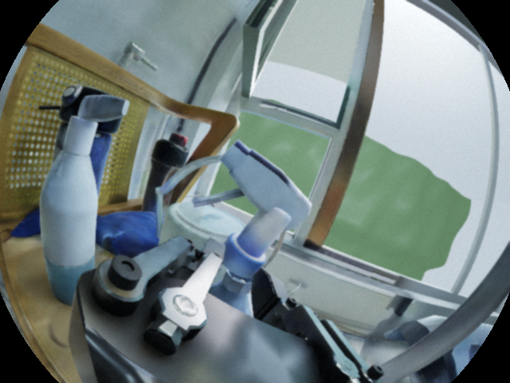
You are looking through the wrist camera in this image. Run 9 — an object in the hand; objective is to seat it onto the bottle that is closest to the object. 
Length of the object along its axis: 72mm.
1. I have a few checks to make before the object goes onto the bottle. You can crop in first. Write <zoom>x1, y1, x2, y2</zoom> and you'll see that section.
<zoom>140, 100, 370, 330</zoom>
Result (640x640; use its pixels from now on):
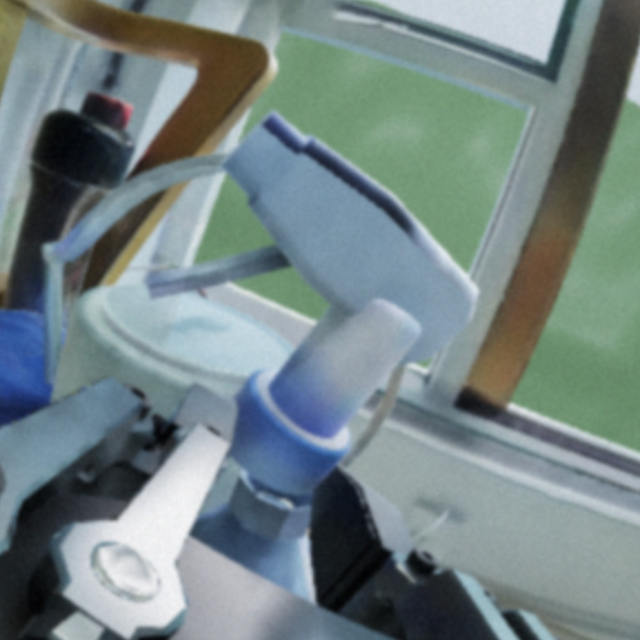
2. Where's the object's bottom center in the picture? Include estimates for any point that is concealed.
[269, 449]
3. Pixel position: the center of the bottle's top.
[282, 484]
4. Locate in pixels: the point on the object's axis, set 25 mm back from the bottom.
[324, 383]
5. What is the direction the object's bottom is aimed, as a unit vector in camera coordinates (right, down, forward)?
[-0.59, 0.79, 0.16]
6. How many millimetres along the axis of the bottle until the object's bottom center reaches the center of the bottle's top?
17.0 mm
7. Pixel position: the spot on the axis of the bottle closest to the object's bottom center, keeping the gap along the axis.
[301, 439]
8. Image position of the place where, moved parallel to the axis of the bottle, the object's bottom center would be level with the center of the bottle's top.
[249, 497]
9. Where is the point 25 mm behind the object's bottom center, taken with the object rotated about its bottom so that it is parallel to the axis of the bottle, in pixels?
[301, 368]
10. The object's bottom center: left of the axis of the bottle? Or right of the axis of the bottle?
left
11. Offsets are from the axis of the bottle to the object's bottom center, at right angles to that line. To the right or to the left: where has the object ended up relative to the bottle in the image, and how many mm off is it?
To the left, 7.3 mm
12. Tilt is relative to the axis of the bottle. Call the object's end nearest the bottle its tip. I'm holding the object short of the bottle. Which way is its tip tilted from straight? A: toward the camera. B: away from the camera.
B
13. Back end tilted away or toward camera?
toward
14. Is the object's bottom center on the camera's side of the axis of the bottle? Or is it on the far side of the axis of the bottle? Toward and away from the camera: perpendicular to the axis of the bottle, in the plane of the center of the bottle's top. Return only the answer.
camera's side
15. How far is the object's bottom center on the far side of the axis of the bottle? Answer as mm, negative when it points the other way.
-13.8
